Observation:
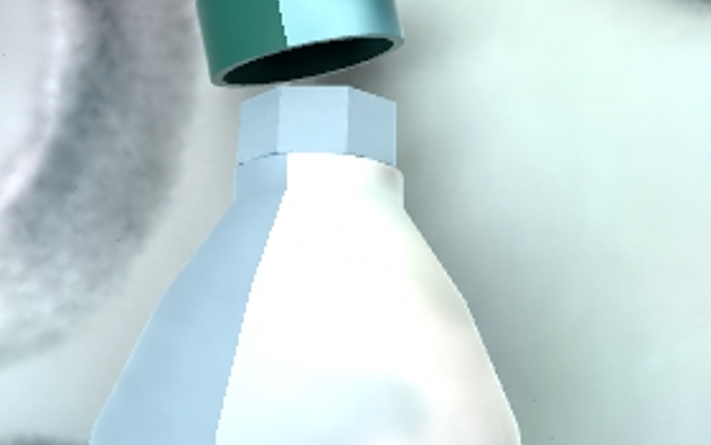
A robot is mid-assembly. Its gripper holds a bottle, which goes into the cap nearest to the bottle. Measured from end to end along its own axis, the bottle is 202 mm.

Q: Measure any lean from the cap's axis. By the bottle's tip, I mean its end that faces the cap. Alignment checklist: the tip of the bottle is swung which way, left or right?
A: right

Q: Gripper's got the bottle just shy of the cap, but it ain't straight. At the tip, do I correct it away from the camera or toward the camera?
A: Toward

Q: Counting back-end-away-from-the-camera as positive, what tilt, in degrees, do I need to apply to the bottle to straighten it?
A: 13 degrees

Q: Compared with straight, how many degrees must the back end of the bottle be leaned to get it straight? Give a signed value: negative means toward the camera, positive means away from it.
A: +13°
